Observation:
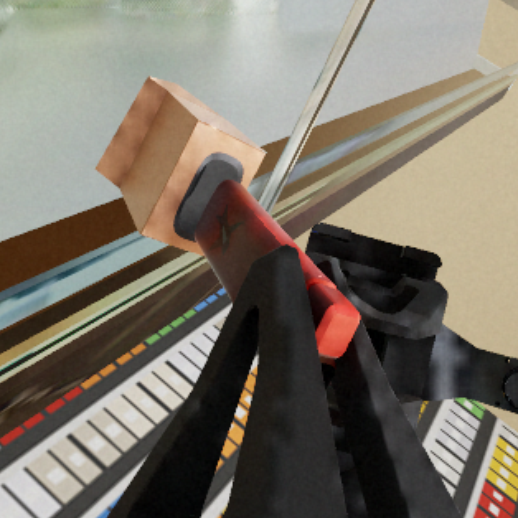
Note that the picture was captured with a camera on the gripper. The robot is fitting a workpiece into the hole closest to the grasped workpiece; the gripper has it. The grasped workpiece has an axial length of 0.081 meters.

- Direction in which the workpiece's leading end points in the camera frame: [-0.42, -0.42, 0.81]
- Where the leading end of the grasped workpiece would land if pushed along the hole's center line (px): (216, 209)
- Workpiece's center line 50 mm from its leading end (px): (273, 287)
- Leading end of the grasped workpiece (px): (217, 211)
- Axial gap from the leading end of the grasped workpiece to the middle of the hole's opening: 2 mm
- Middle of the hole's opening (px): (208, 198)
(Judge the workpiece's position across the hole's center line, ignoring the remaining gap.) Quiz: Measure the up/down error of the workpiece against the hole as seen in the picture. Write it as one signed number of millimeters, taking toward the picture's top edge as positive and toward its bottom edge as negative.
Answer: -4 mm
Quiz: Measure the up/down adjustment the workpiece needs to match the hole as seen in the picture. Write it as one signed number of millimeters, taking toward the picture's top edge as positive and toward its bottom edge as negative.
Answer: +4 mm
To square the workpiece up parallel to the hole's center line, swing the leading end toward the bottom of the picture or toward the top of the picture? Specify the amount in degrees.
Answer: Down, 0.3 degrees
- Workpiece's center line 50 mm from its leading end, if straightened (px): (275, 286)
